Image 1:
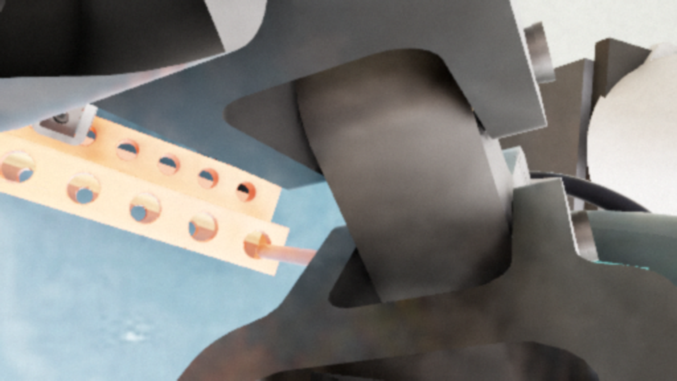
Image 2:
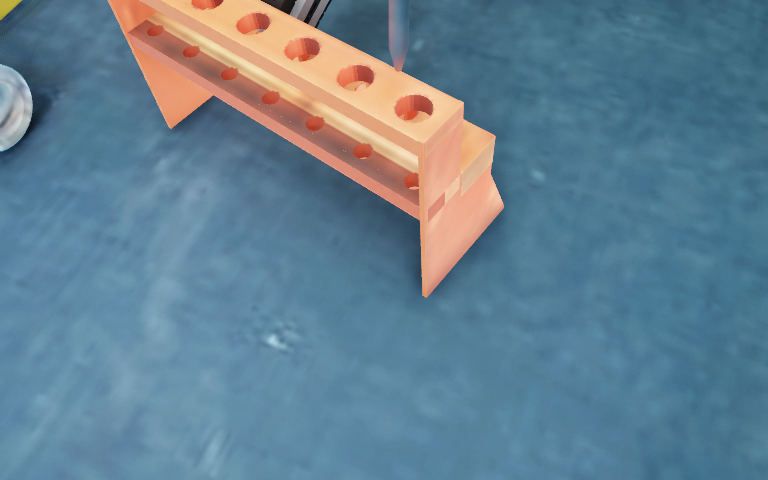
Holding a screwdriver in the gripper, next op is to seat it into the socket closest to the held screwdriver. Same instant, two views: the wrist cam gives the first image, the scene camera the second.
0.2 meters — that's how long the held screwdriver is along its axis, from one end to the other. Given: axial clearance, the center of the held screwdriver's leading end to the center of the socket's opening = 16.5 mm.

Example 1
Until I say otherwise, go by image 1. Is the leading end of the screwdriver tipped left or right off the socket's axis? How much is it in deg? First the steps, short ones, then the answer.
Leading end at (257, 250)
50 mm back along its center line: (302, 257)
If it were straight, that would be at (293, 256)
The difference has a component of 8.8 px right
At about 2.82 px/mm, that's 8.8 / 2.82 = 3.1 mm
Its tail end leans asin(3.1 / 50) = 4° that way, so its leading end points left
Answer: left, 4 deg
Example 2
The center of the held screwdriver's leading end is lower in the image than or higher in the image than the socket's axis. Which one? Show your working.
Leading end at (257, 250), socket at (257, 244)
Gap along the axis ≈ 16.5 mm
Pushed straight in, it lands at (248, 248)
Its miss has a component of 3.5 px down in the image
Scale that way ≈ 2.27 px/mm
Offset = 3.5 / 2.27 = 1.5 mm
Answer: lower
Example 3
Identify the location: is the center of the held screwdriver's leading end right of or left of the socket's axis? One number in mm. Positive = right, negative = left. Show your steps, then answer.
Leading end at (257, 250), socket at (257, 244)
Gap along the axis ≈ 16.5 mm
Pushed straight in, it lands at (248, 248)
Its miss has a component of 9.2 px left
Scale that way ≈ 2.22 px/mm
Offset = 9.2 / 2.22 = 4.1 mm
Answer: -4.1
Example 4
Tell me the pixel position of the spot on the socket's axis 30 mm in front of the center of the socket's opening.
(276, 247)
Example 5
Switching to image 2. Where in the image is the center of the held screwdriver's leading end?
(398, 69)
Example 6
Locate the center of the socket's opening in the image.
(414, 107)
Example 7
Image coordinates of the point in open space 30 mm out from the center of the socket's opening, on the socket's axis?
(411, 32)
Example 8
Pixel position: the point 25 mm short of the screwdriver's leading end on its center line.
(399, 0)
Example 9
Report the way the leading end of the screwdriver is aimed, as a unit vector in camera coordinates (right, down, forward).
[0.01, 0.54, 0.84]
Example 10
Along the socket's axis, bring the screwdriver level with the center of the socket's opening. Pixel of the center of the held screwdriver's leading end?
(400, 108)
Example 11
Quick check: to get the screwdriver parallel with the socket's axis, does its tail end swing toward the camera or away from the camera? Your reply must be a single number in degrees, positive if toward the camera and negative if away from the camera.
-2
